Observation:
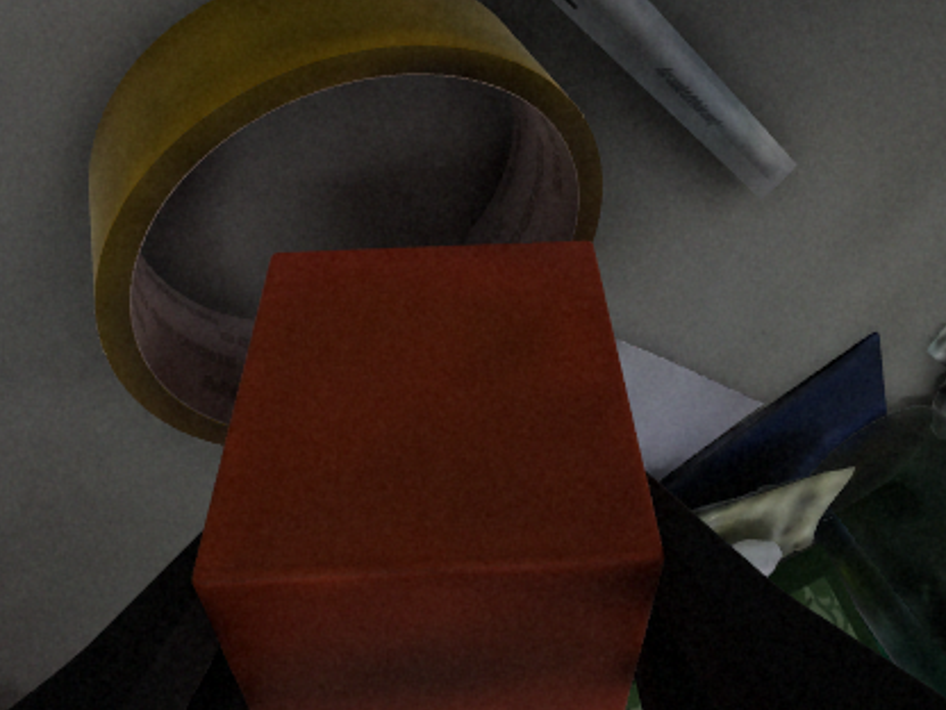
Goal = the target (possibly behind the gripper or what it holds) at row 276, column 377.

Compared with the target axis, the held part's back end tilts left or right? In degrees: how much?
18.7° left
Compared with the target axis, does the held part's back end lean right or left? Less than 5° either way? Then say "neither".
left
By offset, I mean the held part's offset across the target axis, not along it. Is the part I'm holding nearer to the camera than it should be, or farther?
It's farther than it should be.
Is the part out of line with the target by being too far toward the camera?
No
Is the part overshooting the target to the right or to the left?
right
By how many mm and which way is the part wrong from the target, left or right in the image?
3 mm right
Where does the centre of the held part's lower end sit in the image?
[437, 354]
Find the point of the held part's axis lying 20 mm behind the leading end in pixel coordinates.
[440, 460]
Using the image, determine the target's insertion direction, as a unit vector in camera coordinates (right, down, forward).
[-0.37, -0.55, 0.75]
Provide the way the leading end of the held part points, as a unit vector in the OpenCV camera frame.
[-0.04, -0.59, 0.80]
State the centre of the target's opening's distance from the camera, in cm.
13.6 cm
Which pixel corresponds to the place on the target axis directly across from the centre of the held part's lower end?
[399, 323]
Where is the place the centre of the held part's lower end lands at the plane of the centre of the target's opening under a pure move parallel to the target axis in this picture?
[415, 308]
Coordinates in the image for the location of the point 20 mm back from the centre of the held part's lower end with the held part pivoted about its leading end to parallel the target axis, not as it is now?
[484, 452]
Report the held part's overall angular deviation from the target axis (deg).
19.4
